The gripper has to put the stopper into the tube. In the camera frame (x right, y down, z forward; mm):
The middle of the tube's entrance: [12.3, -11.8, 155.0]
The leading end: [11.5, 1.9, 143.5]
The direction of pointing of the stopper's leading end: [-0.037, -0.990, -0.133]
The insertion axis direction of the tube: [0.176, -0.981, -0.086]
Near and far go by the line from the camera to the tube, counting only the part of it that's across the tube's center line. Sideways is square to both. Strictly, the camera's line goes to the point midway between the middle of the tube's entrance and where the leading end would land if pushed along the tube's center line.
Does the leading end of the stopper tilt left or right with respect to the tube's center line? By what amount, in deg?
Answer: Left, 12 degrees

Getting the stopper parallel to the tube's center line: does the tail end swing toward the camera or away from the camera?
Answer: Toward

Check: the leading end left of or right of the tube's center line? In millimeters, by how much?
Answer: Right, 2.6 mm

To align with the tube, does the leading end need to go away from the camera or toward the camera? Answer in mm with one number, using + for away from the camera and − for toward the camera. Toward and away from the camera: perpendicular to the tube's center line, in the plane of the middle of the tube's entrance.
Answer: 12.4
